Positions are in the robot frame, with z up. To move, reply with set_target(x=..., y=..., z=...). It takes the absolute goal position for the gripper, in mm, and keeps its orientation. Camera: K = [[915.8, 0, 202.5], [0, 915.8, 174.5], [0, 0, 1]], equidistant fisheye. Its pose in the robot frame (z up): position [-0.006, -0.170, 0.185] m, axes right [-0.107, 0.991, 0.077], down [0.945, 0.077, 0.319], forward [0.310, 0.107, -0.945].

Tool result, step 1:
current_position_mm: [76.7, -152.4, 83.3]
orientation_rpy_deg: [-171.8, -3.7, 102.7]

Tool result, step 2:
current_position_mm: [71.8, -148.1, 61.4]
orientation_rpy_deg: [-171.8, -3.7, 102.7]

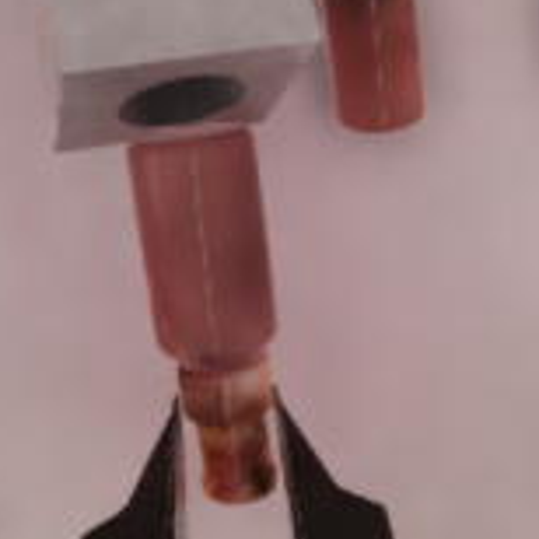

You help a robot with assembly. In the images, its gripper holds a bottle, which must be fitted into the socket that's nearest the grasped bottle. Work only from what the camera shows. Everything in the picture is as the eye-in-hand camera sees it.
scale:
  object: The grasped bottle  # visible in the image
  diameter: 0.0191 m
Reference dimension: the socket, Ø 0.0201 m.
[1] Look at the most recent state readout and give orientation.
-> [-171.8, -3.7, 102.7]
